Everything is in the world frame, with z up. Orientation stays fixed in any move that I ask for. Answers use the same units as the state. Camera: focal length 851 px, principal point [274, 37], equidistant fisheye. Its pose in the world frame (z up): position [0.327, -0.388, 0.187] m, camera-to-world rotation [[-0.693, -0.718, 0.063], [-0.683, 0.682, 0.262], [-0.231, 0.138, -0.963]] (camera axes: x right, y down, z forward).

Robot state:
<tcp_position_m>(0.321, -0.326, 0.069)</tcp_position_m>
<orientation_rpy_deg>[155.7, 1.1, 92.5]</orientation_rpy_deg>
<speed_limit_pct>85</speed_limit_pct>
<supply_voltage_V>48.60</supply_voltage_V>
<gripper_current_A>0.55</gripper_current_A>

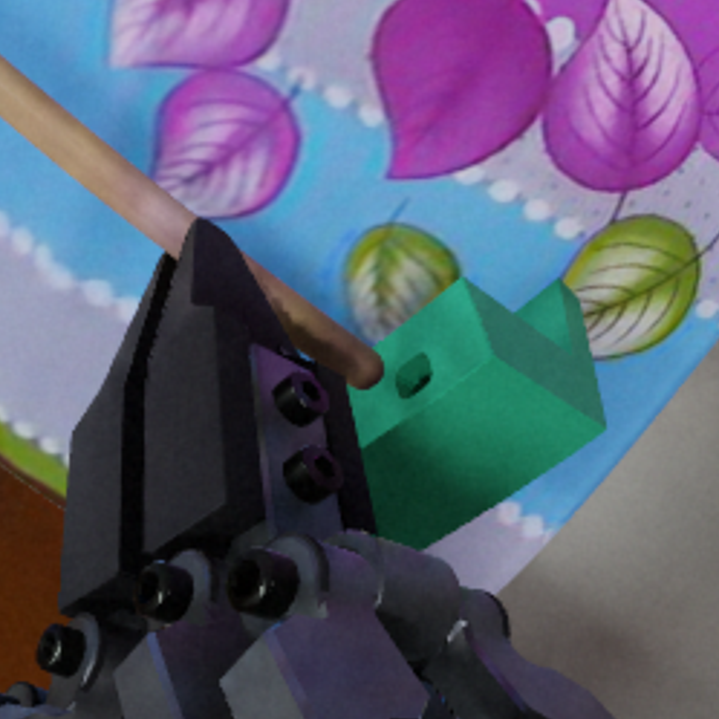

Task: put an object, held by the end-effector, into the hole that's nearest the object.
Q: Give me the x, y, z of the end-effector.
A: (0.321, -0.326, 0.069)
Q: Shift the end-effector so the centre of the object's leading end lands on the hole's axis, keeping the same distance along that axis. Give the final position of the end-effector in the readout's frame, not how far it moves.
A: (0.321, -0.330, 0.069)
